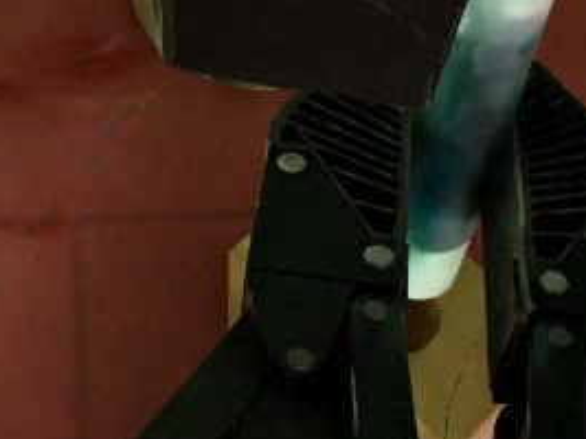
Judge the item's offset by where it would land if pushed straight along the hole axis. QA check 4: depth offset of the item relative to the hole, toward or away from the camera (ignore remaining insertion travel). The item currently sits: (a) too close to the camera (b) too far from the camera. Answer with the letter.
a
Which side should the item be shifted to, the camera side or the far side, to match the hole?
The far side, 6.4 mm.
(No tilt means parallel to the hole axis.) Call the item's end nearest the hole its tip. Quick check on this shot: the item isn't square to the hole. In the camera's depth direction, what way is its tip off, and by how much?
Toward the camera, 10°
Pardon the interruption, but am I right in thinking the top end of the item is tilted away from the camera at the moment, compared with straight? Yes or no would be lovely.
Yes
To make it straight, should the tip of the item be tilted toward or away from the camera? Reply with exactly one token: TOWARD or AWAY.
AWAY
